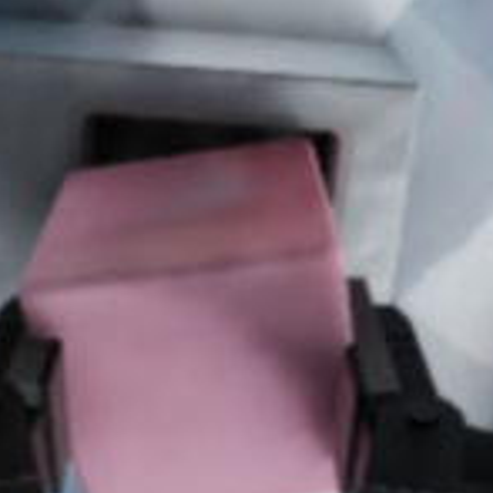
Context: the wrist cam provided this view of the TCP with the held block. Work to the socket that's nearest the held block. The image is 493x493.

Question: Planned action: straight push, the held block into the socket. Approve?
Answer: Not yet. Turn the held block 13 deg clockwise, as seen from its rear end. Move the held block 1 mm to the left and 5 mm toward the viewer. Then push it straight in.
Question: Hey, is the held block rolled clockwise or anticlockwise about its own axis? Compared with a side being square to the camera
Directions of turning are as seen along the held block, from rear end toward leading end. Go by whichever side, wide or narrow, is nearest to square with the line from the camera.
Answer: Anticlockwise
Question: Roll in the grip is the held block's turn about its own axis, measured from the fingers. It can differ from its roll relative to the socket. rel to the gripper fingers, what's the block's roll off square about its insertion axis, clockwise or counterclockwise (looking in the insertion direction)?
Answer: counterclockwise
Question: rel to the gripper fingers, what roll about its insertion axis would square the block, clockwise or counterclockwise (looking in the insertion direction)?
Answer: clockwise
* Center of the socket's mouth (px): (203, 239)
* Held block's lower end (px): (206, 261)
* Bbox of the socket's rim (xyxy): [81, 111, 341, 350]
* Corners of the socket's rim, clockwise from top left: (82, 111), (341, 131), (313, 350), (81, 333)
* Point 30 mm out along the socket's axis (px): (196, 314)
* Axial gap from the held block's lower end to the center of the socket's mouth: 1 mm
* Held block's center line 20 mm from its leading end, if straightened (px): (202, 311)
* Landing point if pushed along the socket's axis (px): (207, 260)
